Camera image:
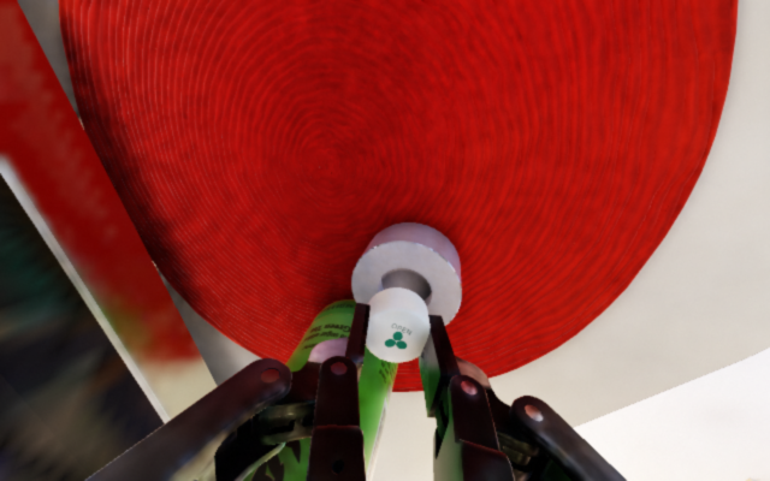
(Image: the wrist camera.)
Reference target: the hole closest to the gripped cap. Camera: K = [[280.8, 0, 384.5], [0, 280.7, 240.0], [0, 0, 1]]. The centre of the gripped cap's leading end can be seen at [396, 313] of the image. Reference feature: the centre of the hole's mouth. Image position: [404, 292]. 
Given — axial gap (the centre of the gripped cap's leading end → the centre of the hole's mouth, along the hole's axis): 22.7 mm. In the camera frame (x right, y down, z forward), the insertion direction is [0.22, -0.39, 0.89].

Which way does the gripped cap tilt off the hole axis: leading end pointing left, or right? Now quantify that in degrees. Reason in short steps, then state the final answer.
Leading end at [396, 313]
10 mm back along its center line: [396, 326]
If it were straight, that would be at [392, 326]
The difference has a component of 4.1 px right
At about 2.21 px/mm, that's 4.1 / 2.21 = 1.9 mm
Its rear end leans asin(1.9 / 10) = 11° that way, so its leading end points left
Answer: 11° left
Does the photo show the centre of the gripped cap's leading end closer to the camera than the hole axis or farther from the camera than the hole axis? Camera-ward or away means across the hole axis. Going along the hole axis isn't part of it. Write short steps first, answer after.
Leading end at [396, 313], hole at [404, 292]
Gap along the axis ≈ 22.7 mm
Pushed straight in, it lands at [403, 287]
Its miss has a component of 4.3 px closer to the camera
Scale that way ≈ 1.48 px/mm
Offset = 4.3 / 1.48 = 2.9 mm
Answer: Closer
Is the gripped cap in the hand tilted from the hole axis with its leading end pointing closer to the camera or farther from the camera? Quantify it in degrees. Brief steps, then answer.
Leading end at [396, 313]
10 mm back along its center line: [396, 326]
If it were straight, that would be at [392, 326]
The difference has a component of 1.4 px closer to the camera
At about 1.7 px/mm, that's 1.4 / 1.7 = 0.8 mm
Its rear end leans asin(0.8 / 10) = 5° that way, so its leading end points farther from the camera
Answer: 5° farther
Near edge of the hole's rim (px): [410, 269]
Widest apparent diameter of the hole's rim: 56 px
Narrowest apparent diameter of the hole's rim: 46 px
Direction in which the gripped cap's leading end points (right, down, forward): [0.02, -0.36, 0.93]
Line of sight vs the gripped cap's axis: 36°
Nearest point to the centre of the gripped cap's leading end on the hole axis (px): [396, 318]
